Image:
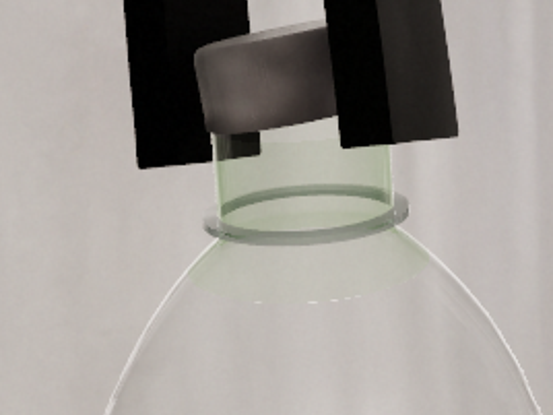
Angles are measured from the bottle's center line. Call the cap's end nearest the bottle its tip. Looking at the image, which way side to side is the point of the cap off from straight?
Right

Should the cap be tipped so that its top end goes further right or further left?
right

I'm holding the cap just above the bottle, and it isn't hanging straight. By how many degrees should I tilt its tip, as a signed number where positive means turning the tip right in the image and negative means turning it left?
-8°

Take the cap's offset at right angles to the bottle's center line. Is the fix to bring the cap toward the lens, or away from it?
Toward the lens, 4.8 mm.

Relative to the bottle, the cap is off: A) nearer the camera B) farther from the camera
B
